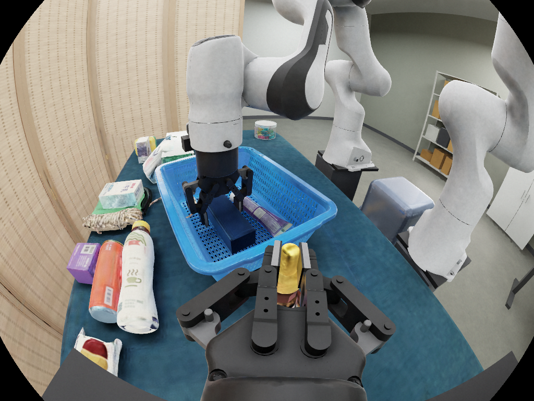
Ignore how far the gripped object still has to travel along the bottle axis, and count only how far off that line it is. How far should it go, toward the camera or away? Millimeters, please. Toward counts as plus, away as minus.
+4.1 mm
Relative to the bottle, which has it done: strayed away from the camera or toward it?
away
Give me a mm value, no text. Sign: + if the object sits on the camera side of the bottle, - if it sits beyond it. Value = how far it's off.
-4.1
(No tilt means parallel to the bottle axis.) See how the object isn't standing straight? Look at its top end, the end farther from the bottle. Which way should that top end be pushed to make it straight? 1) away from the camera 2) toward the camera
2
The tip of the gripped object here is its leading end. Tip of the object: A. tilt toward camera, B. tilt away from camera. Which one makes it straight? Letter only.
B
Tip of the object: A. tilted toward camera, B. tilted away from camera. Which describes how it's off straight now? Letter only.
A
